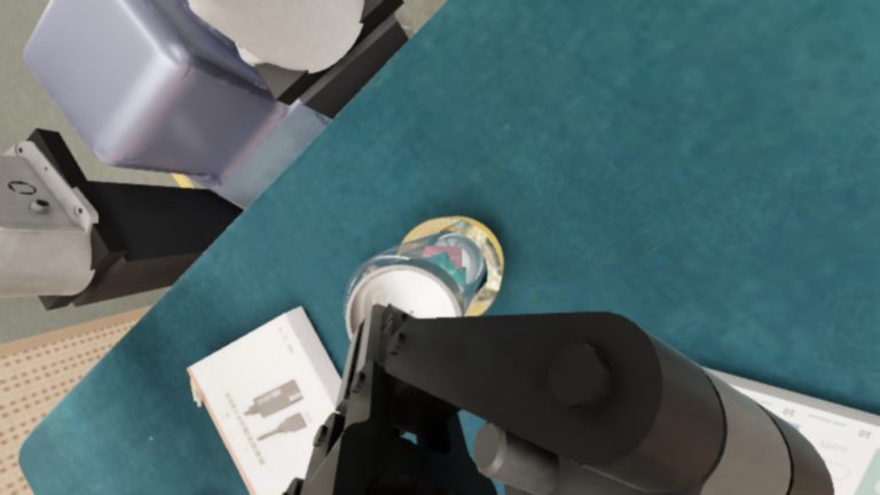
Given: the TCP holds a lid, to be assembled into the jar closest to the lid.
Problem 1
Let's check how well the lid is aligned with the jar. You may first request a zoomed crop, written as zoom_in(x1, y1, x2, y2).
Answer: zoom_in(280, 140, 560, 420)
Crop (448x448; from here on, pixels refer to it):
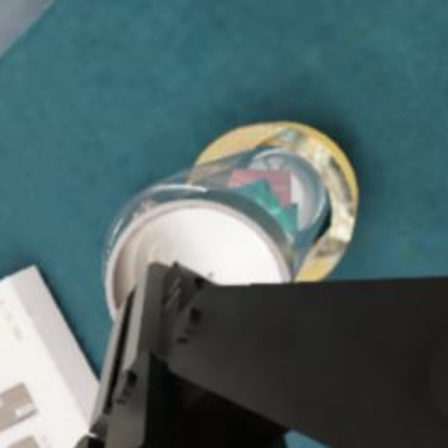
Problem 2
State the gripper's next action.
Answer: Swing the lid's tail end 3° left and 2° up in the image, pivoting on its leading end. Move the lid 14.2 mm left and 6.3 mm down in the image. Then guide it straight in.
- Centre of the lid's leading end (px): x=216, y=267
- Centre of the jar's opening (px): x=184, y=273
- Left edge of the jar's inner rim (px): x=109, y=268
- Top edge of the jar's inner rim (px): x=183, y=191
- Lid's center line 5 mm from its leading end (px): x=212, y=272
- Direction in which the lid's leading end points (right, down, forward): [0.17, -0.15, 0.97]
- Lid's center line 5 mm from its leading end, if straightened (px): x=211, y=272
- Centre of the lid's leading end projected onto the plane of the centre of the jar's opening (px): x=226, y=257
